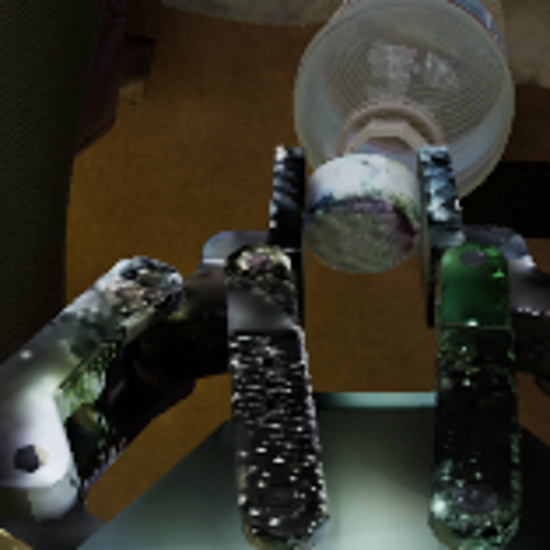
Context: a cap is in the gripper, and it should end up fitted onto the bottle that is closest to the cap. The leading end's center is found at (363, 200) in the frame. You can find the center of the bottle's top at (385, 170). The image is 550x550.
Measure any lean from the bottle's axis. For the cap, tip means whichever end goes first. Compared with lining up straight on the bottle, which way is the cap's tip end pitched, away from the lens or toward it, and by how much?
Toward the lens, 17°

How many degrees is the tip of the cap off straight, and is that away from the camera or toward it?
17°, toward the camera

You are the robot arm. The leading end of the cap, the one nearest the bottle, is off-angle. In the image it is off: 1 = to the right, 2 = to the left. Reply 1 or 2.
2

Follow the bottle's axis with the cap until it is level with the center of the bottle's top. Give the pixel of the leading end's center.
(374, 162)
